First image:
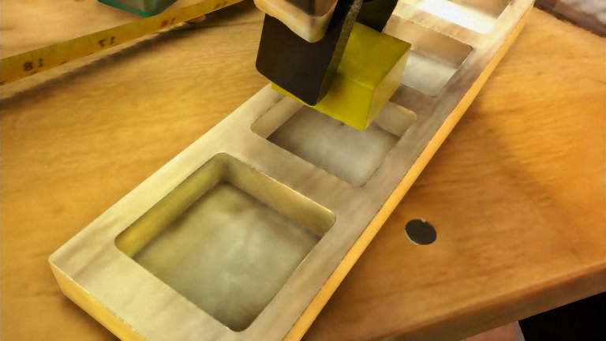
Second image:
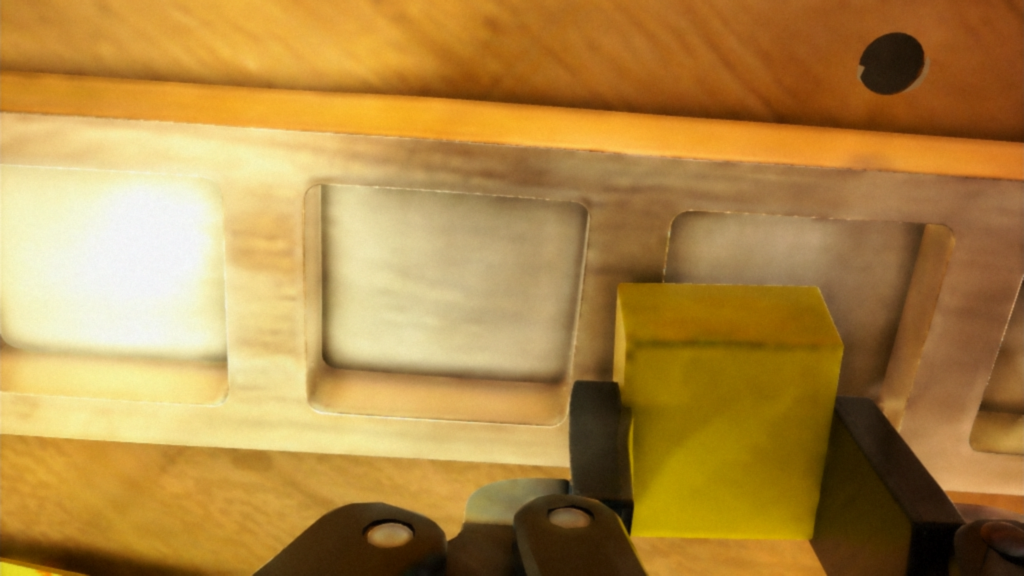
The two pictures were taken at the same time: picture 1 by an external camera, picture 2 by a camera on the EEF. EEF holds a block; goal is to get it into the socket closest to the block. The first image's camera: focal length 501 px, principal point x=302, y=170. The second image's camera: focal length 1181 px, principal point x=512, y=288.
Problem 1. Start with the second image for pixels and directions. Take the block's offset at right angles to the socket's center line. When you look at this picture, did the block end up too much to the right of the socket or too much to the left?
left

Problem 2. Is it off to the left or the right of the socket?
left

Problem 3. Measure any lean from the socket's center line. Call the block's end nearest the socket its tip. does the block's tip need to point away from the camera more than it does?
no

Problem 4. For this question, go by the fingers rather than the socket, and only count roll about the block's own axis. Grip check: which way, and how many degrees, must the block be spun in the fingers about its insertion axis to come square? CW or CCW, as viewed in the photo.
CW 3°

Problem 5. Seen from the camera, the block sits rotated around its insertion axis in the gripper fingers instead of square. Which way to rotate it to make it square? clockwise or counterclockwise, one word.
clockwise

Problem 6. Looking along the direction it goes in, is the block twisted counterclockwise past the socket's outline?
Yes.

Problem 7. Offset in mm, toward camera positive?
-1.9 mm

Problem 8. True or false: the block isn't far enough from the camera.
False

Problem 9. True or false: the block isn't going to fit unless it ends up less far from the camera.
True
